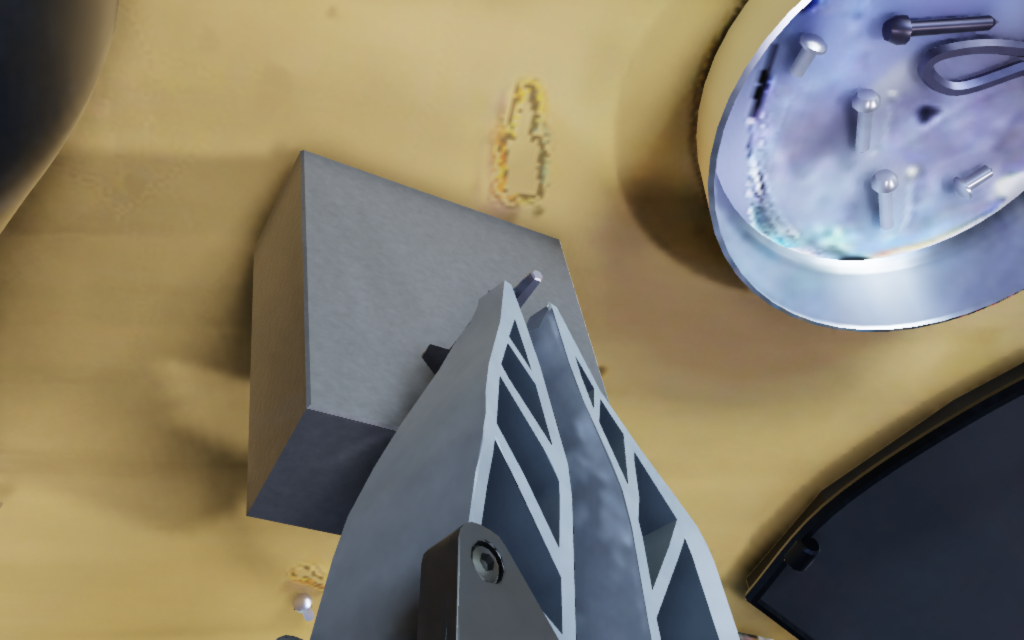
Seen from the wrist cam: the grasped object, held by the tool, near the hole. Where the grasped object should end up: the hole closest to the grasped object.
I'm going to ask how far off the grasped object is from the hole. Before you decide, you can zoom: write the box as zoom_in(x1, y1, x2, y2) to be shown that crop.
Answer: zoom_in(310, 150, 600, 440)
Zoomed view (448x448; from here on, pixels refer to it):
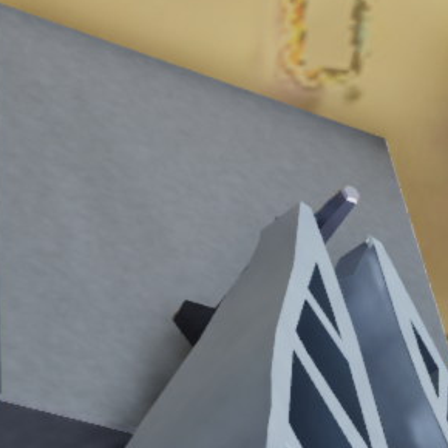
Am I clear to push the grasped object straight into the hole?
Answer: Not yet. Tilt the grasped object's tail end 4 degrees left and 9 degrees away from the camera, pivoting on its leading end. Move the grasped object 2.6 mm left and 3.0 mm away from the camera. Then push it straight in.
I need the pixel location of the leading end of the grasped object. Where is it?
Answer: (229,340)
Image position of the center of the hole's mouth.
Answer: (206,328)
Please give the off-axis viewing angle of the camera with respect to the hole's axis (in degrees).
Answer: 55
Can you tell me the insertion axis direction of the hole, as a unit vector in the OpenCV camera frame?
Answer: [-0.47, 0.71, 0.52]
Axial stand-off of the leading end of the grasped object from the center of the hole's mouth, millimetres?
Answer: 2.4 mm
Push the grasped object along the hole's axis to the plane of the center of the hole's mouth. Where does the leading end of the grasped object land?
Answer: (218,356)
